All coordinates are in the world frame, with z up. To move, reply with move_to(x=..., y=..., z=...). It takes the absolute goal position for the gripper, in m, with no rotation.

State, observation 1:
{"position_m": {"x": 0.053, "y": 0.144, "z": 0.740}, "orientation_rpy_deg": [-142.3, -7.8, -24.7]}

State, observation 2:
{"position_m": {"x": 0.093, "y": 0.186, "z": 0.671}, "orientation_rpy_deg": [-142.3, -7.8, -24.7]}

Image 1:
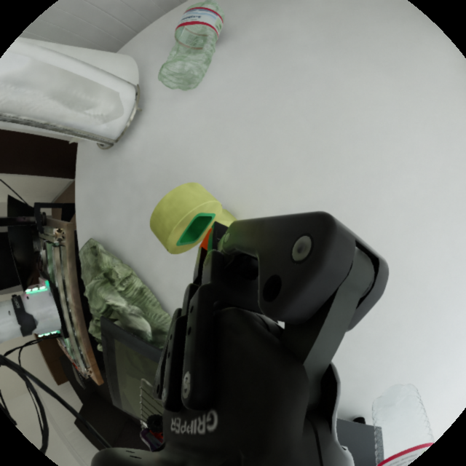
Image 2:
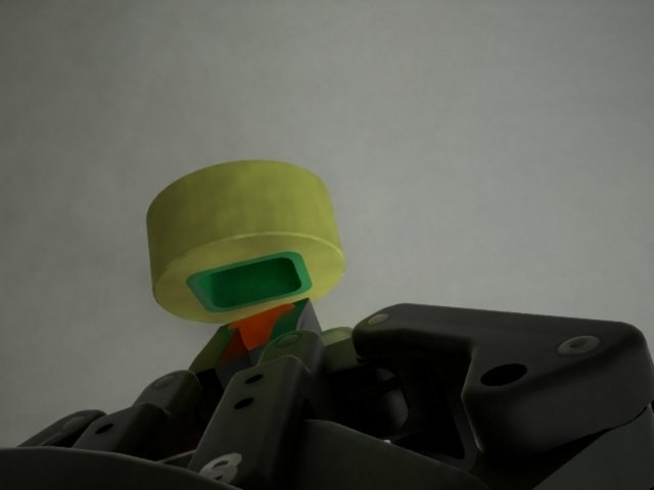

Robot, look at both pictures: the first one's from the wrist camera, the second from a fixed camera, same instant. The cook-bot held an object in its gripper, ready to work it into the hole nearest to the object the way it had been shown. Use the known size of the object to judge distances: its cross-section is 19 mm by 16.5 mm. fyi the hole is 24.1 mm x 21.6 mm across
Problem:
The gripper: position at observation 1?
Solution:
{"x": 0.053, "y": 0.144, "z": 0.740}
